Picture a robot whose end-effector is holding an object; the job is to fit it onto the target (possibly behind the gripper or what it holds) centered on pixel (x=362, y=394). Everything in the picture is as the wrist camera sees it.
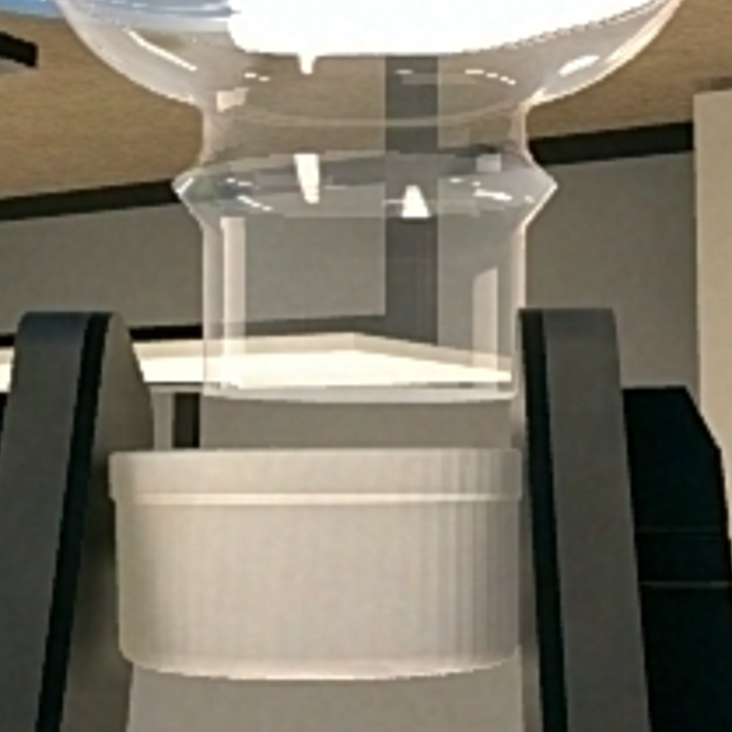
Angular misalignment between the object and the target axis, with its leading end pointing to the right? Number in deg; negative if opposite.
-1.0
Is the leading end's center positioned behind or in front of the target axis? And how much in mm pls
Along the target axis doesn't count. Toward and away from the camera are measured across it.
Can't tell exactly from this view: probably between 22.0 mm in front and 0.0 mm. I'd look again from closer, or from another side.
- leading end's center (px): (316, 452)
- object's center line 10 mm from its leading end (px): (318, 590)
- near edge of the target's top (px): (364, 385)
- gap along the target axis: 4.6 mm
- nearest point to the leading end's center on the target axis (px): (362, 454)
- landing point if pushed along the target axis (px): (317, 390)
